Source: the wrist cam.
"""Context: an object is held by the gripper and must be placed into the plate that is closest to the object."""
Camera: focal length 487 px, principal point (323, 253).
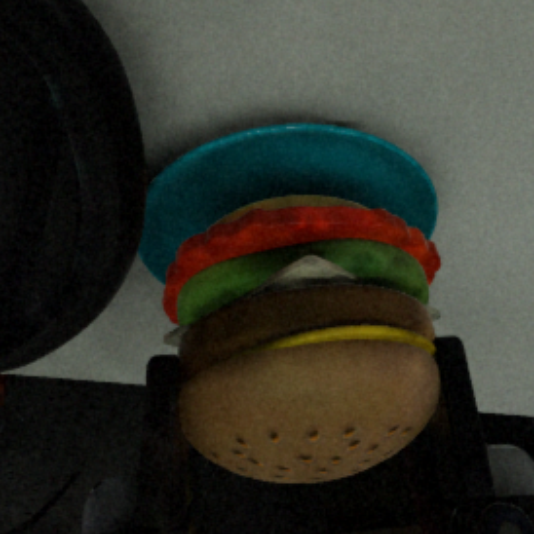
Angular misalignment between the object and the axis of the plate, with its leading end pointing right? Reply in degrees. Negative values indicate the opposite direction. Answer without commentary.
1

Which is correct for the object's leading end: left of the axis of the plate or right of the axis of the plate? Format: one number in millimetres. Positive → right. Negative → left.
-1

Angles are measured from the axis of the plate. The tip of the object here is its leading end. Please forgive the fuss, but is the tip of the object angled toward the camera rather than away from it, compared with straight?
Yes

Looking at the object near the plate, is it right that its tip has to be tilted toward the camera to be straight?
No

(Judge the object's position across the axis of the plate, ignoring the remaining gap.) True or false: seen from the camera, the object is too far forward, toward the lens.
True

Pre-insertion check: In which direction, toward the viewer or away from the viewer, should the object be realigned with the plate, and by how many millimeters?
Away from the viewer, 6 mm

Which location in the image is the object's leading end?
(289, 251)

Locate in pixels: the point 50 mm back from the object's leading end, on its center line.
(308, 413)

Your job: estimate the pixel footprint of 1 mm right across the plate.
3.0

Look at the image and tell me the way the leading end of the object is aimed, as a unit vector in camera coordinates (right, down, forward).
[-0.13, -0.86, 0.50]

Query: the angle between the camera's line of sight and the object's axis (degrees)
60 degrees

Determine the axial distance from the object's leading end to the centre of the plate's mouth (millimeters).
8 mm

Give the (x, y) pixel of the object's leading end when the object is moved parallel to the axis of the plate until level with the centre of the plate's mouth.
(286, 231)

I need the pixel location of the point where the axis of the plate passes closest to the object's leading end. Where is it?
(293, 262)

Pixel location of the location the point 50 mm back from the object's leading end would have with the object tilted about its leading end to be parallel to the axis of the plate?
(310, 408)
